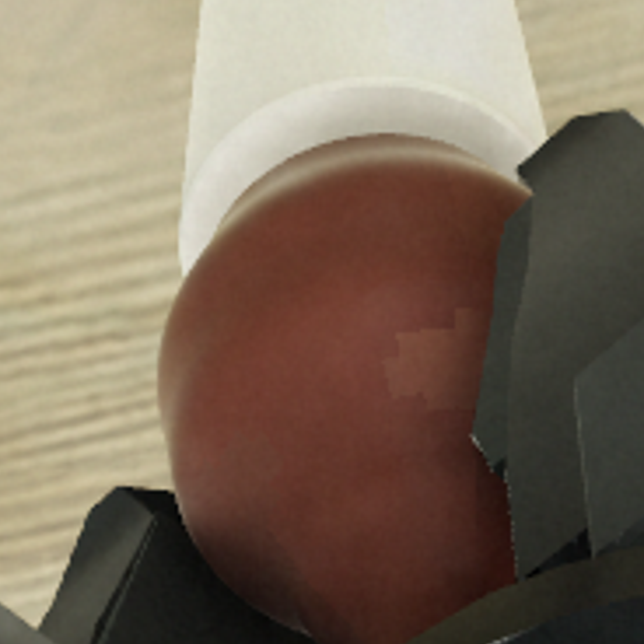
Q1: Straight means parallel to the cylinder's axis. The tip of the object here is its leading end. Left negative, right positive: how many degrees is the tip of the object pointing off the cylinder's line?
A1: -5°
